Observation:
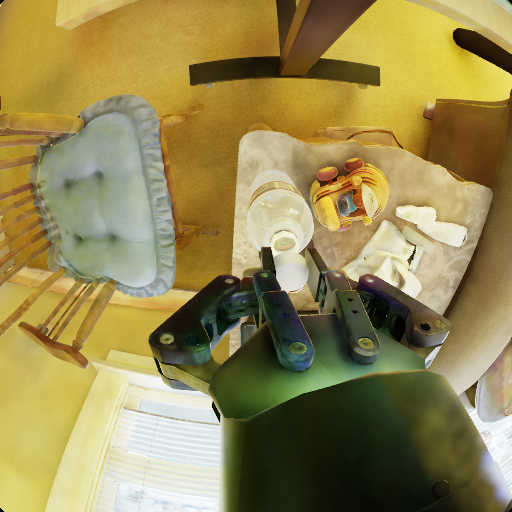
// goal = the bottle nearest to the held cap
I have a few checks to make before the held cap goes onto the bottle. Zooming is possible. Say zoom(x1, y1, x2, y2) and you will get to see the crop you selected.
zoom(240, 210, 340, 310)
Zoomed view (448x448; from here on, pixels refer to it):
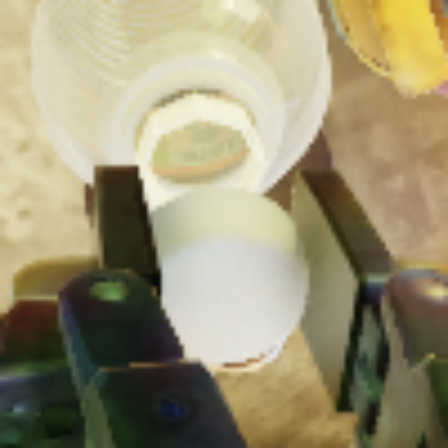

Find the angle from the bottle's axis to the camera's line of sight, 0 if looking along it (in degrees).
28

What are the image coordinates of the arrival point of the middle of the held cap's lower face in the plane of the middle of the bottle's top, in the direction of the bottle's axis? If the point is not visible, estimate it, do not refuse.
[199, 189]

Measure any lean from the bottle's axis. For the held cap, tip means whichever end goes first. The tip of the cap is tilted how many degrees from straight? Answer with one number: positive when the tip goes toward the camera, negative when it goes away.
+6°

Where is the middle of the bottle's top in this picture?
[202, 170]

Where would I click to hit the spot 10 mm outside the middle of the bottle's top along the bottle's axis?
[208, 197]

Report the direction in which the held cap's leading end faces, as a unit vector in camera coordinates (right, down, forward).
[-0.02, -0.57, 0.82]

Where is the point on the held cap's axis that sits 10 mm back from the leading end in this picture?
[221, 300]

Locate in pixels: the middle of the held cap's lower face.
[213, 259]

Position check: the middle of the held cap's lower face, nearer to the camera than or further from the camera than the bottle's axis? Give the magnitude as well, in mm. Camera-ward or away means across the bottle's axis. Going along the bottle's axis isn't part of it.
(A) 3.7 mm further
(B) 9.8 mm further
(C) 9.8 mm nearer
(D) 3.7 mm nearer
A
